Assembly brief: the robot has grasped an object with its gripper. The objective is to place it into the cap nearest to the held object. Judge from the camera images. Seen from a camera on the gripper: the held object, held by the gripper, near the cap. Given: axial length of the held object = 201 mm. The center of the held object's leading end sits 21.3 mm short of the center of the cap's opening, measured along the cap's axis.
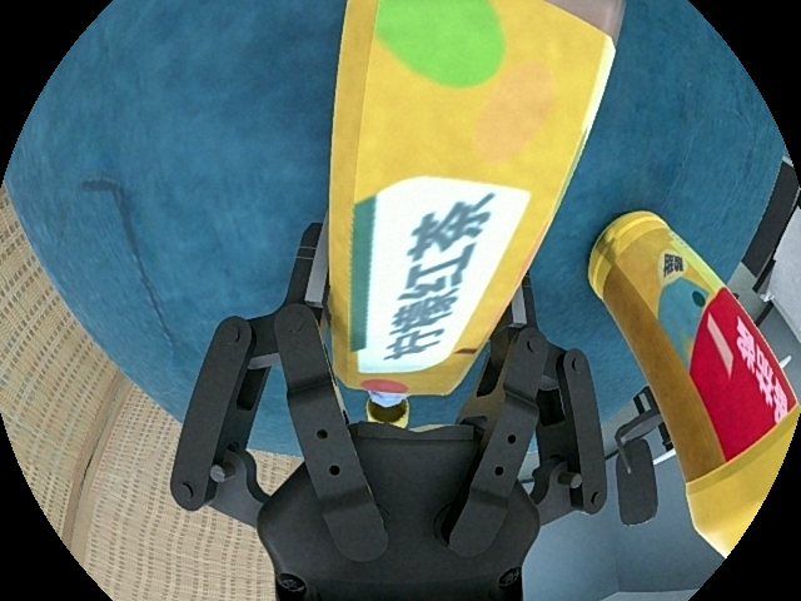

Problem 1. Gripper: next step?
Swing the object's tail end 8.4° left and 3.1° away from the camera, pivoting on its leading end. Then push it straight in.
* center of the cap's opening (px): [387, 405]
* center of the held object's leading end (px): [386, 390]
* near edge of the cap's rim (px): [388, 422]
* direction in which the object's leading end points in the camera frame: [-0.15, 0.70, 0.70]
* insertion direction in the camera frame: [0.00, 0.73, 0.68]
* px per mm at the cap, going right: 1.5
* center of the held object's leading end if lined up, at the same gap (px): [386, 390]
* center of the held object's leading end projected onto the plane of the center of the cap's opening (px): [387, 405]
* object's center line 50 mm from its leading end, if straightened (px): [382, 339]
